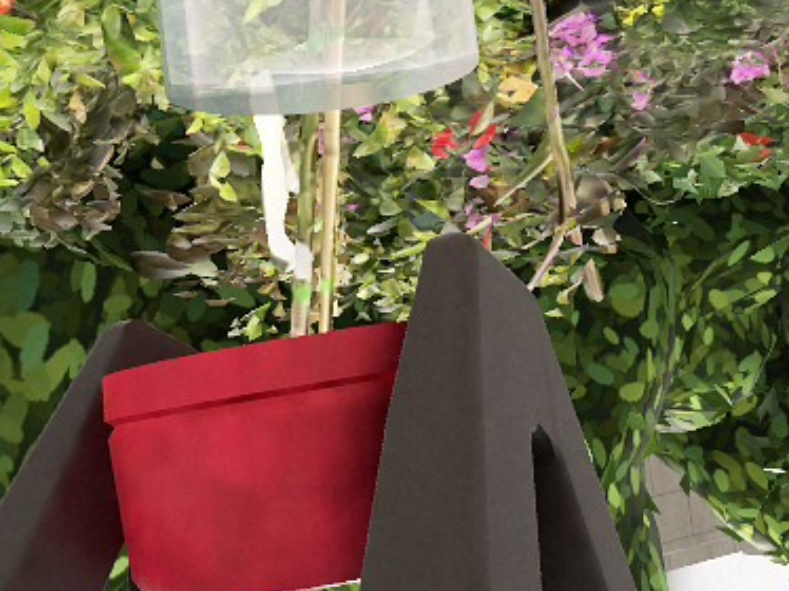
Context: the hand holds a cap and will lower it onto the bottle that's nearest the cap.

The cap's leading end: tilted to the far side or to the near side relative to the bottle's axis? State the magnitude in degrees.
far side, 2.2°

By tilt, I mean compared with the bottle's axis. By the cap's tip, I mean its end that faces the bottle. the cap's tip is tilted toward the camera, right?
no

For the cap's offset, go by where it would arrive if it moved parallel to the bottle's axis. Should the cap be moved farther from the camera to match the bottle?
No

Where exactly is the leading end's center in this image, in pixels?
(291, 348)

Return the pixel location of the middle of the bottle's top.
(323, 80)

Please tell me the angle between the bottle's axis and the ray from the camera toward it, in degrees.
77.4°

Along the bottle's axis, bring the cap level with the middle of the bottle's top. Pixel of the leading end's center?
(264, 108)
